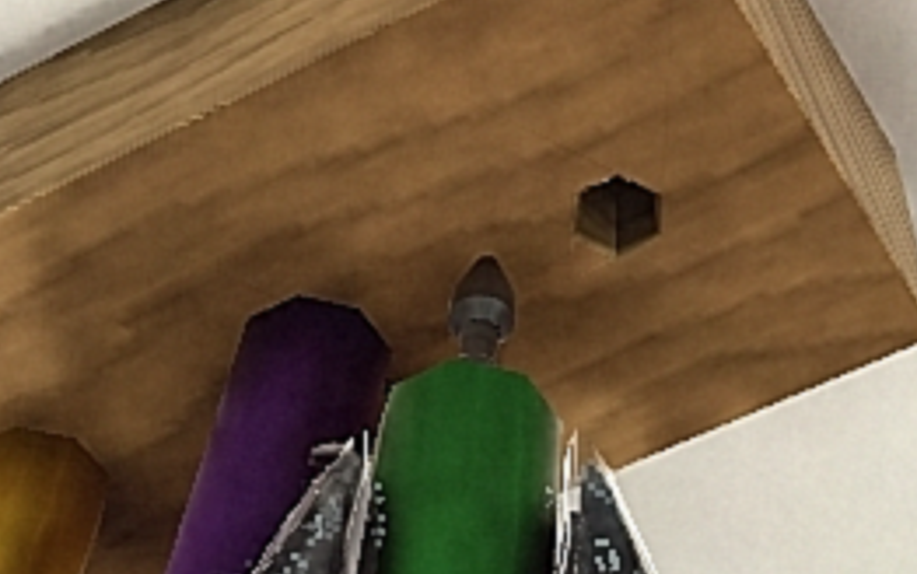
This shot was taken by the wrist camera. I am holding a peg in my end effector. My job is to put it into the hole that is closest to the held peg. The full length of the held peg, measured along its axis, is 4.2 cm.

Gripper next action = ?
Shift the peg 9 mm to the right and 3 mm nearer to the camera. Then push it straight in.
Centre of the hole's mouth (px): (617, 216)
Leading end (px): (487, 263)
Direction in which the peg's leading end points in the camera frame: [-0.01, -0.45, 0.89]
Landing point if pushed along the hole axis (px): (489, 241)
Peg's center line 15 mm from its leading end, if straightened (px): (472, 414)
